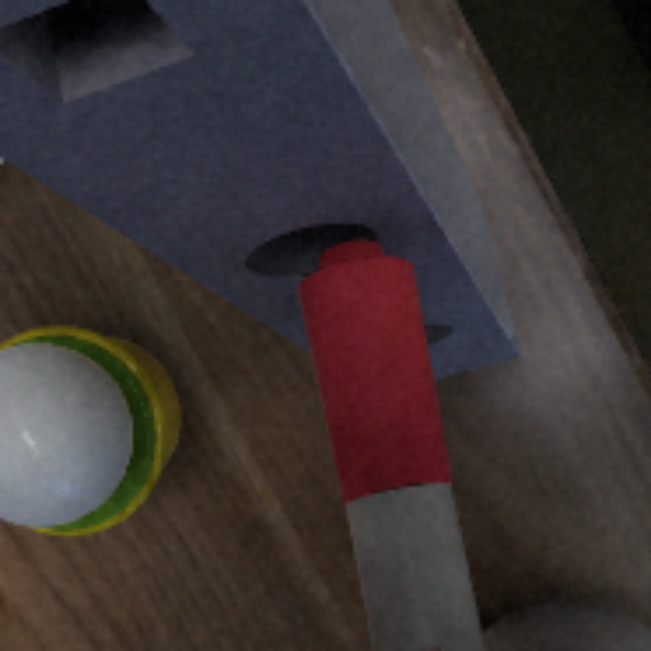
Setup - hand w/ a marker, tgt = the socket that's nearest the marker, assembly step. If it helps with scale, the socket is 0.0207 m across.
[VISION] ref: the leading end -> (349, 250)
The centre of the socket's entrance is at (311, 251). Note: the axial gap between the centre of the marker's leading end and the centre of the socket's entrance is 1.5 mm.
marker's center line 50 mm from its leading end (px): (413, 573)
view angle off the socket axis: 70.2°
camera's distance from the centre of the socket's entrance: 17.1 cm
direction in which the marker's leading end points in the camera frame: [-0.18, -0.96, 0.20]
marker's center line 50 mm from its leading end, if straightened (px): (423, 571)
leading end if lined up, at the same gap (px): (313, 260)
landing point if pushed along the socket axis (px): (347, 241)

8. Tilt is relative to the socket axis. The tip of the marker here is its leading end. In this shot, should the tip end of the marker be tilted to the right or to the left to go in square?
It should be tilted to the left.

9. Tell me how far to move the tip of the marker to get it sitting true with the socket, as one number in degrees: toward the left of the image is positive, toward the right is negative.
1.7°
